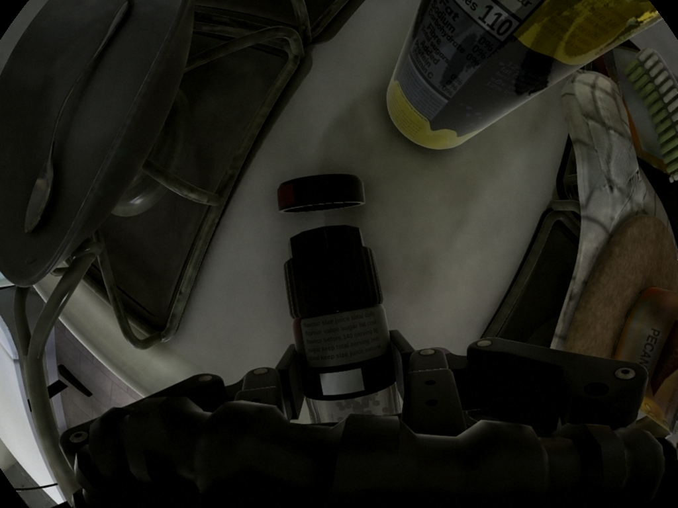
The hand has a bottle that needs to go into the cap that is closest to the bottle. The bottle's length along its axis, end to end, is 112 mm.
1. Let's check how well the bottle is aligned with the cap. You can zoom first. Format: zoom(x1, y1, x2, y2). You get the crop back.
zoom(110, 110, 460, 460)
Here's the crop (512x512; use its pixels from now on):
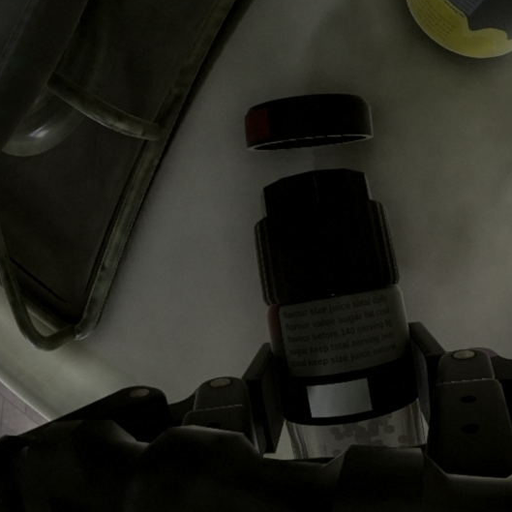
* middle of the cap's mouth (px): [310, 143]
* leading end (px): [314, 188]
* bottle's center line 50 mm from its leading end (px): [340, 343]
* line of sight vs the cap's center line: 86 deg
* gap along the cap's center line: 14.8 mm
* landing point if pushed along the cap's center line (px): [309, 142]
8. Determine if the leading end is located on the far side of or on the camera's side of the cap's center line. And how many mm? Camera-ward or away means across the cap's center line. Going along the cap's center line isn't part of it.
Unclear from this view: somewhere between 12.0 mm to the camera's side and 7.0 mm to the far side. A closer look or another angle would help.
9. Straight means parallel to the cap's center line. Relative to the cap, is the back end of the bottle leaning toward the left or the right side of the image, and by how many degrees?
Toward the right side, 3 degrees
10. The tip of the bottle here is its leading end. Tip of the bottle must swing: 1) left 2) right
2
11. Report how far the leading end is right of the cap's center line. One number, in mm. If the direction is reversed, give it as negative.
-0.1
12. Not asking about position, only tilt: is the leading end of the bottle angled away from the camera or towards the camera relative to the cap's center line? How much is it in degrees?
away, 19 deg
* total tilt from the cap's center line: 19 deg
